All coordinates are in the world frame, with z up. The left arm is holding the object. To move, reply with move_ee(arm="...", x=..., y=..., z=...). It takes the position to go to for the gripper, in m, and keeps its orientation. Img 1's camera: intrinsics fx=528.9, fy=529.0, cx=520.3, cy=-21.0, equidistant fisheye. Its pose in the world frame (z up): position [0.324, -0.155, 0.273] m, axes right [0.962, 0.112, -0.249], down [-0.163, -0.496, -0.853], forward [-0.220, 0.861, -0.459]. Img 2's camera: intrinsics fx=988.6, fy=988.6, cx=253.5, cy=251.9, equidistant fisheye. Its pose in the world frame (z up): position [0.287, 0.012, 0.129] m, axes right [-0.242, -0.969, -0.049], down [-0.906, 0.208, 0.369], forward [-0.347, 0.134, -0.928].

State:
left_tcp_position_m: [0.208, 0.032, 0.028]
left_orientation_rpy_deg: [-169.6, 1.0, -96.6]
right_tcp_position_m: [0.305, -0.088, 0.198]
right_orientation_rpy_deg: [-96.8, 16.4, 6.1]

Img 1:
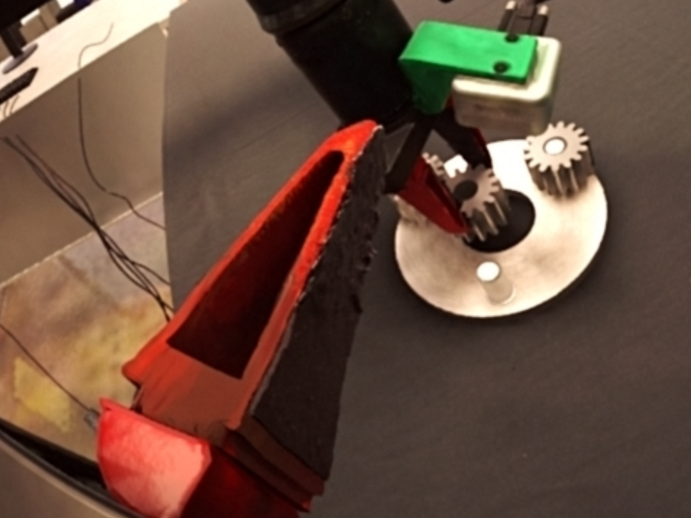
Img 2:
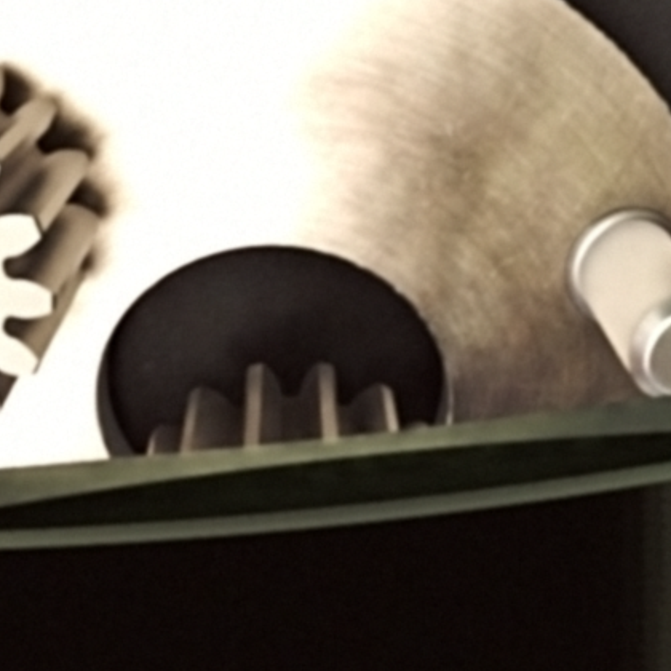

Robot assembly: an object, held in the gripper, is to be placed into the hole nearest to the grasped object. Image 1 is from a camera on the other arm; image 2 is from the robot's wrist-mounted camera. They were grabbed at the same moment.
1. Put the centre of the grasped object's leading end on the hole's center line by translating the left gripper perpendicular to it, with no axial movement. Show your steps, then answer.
Now at [0.208, 0.032, 0.028]
Move by [0.009, 0.001, 0.000]
x: 0.208 + 0.009 = 0.217
y: 0.032 + 0.001 = 0.033
z: 0.028 + 0.000 = 0.028
Answer: move_ee(arm="left", x=0.217, y=0.033, z=0.028)

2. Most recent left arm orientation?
[-169.6, 1.0, -96.6]

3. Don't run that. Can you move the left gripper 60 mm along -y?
move_ee(arm="left", x=0.208, y=-0.028, z=0.028)
